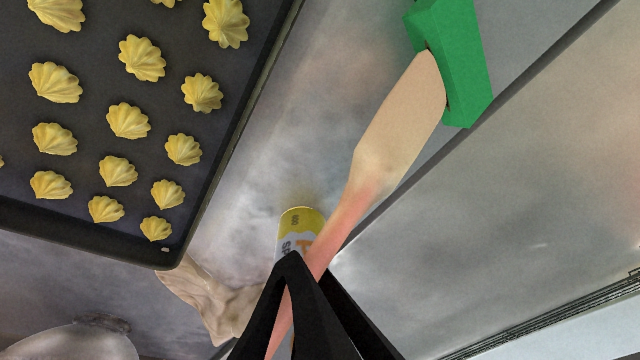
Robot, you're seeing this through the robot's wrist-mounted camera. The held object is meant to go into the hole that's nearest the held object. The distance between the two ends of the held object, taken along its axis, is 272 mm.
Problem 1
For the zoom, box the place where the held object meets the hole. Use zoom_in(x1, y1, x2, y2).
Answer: zoom_in(170, 0, 520, 350)
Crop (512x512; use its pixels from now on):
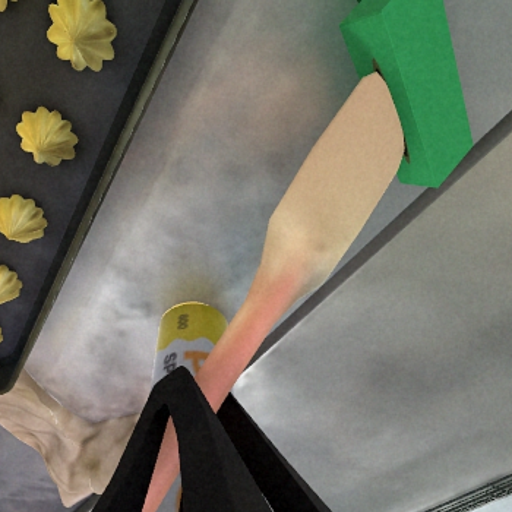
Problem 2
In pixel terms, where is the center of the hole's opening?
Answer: [392, 116]
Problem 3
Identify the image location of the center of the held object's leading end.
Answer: [394, 109]
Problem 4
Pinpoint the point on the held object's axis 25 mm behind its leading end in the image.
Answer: [368, 148]
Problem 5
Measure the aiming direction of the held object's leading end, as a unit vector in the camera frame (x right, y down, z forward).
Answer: [0.57, -0.79, 0.23]
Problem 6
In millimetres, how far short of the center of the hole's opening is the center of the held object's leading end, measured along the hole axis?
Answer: 5.5 mm
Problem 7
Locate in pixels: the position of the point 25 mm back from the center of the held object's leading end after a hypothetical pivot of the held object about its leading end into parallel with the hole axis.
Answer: [360, 148]
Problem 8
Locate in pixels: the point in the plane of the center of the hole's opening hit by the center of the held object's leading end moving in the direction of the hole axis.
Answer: [401, 100]
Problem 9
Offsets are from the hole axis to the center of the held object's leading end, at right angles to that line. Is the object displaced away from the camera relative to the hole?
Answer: No
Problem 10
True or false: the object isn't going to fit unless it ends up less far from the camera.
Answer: False
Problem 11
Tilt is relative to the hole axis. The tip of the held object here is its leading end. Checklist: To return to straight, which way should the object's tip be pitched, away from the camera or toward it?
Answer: The tip should be pitched 7° toward the camera.
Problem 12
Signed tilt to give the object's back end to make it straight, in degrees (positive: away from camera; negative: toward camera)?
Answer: +7°
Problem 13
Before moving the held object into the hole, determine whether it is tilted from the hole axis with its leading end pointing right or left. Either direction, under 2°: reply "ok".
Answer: left
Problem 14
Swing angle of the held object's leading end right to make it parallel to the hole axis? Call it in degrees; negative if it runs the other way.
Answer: 7
